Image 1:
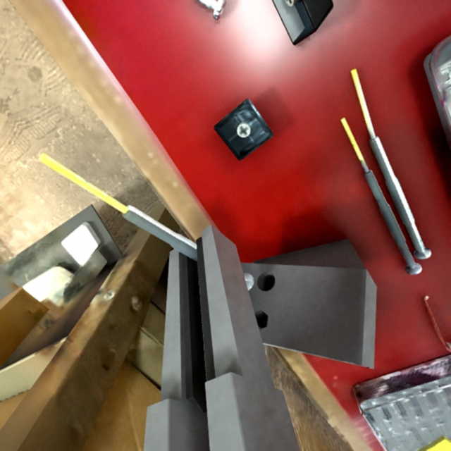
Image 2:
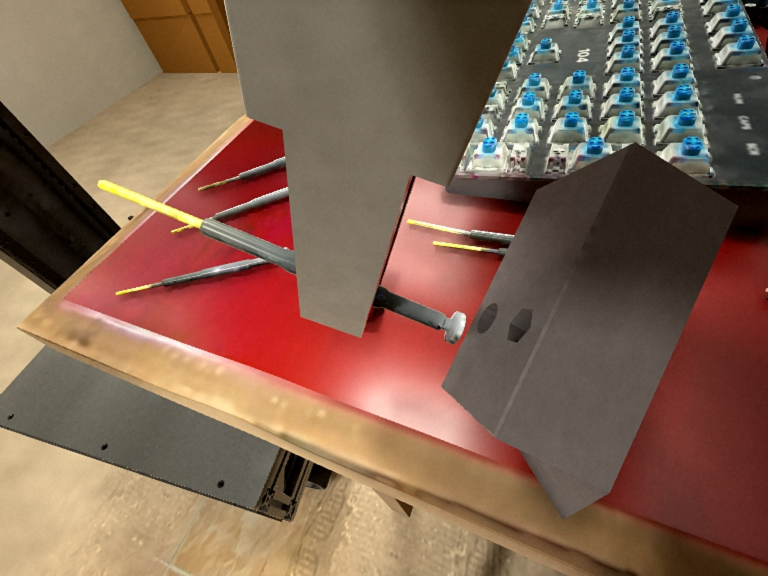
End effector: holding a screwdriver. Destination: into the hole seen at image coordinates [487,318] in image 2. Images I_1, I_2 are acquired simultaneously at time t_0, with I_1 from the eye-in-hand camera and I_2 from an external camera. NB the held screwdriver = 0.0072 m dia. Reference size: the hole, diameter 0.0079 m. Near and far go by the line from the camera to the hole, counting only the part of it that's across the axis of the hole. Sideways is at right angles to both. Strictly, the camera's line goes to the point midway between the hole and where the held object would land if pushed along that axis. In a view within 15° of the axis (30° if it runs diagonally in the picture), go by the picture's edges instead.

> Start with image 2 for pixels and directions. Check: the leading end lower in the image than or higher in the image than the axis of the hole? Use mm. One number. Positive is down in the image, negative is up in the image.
5
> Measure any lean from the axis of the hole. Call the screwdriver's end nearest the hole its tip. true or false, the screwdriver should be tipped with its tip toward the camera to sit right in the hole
false
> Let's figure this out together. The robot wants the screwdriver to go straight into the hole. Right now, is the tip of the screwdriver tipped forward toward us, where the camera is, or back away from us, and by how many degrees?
Forward toward us, 3 degrees.
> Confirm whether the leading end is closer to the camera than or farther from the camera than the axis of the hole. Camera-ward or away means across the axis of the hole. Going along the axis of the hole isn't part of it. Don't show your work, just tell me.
closer
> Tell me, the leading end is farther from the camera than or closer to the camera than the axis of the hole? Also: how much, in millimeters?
3 mm closer
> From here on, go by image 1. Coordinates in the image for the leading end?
(246, 282)
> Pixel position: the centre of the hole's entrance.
(265, 281)
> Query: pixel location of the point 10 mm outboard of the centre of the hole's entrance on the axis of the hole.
(254, 274)
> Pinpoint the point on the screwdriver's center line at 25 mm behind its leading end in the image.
(206, 258)
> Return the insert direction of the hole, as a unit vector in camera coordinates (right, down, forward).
[0.53, 0.41, 0.74]
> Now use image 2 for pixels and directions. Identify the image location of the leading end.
(459, 329)
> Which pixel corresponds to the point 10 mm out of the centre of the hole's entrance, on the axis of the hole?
(449, 298)
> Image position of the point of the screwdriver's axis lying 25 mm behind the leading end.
(352, 286)
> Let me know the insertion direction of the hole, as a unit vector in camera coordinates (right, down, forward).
[0.88, 0.45, 0.12]
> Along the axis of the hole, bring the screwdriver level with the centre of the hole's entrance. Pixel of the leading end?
(481, 340)
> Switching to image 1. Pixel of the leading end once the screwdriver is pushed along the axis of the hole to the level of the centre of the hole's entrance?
(253, 286)
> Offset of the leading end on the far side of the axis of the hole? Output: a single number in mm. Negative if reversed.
4
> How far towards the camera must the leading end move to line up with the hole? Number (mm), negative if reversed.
4
